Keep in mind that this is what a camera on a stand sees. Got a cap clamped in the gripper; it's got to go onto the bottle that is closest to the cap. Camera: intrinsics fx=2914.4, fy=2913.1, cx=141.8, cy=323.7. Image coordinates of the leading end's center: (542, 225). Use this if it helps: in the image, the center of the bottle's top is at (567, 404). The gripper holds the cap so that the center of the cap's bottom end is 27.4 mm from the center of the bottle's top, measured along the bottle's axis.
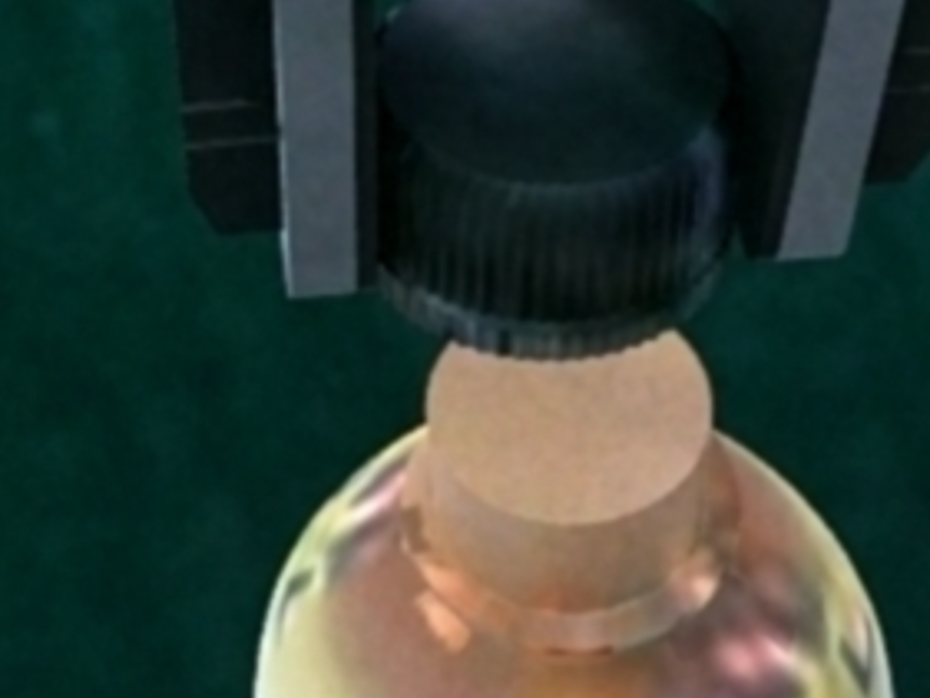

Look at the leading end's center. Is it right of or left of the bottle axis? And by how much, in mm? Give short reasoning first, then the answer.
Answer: Leading end at (542, 225), bottle at (567, 404)
Gap along the axis ≈ 27.4 mm
Pushed straight on, it lands at (546, 417)
Its miss has a component of 21.7 px left
Scale that way ≈ 11.56 px/mm
Offset = 21.7 / 11.56 = 1.9 mm
Answer: 1.9 mm left

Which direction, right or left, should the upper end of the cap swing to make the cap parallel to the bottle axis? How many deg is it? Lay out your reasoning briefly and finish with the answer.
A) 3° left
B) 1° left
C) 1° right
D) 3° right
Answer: Leading end at (542, 225)
10 mm back along its center line: (547, 133)
If it were straight, that would be at (541, 146)
The difference has a component of 6.8 px right
At about 13.1 px/mm, that's 6.8 / 13.1 = 0.5 mm
Its upper end leans asin(0.5 / 10) = 3° that way, so its leading end points left
Answer: A

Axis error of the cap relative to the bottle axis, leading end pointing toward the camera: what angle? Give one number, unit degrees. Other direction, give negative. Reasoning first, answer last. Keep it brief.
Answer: Leading end at (542, 225)
10 mm back along its center line: (547, 133)
If it were straight, that would be at (541, 146)
The difference has a component of 13.9 px away from the camera
At about 10.04 px/mm, that's 13.9 / 10.04 = 1.4 mm
Its upper end leans asin(1.4 / 10) = 8° that way, so its leading end points toward the camera
Answer: 8

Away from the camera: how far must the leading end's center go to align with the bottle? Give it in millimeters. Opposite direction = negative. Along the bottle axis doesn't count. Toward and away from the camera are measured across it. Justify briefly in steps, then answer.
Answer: Leading end at (542, 225), bottle at (567, 404)
Gap along the axis ≈ 27.4 mm
Pushed straight on, it lands at (546, 417)
Its miss has a component of 12.8 px toward the camera
Scale that way ≈ 9.48 px/mm
Offset = 12.8 / 9.48 = 1.4 mm
Answer: 1.4
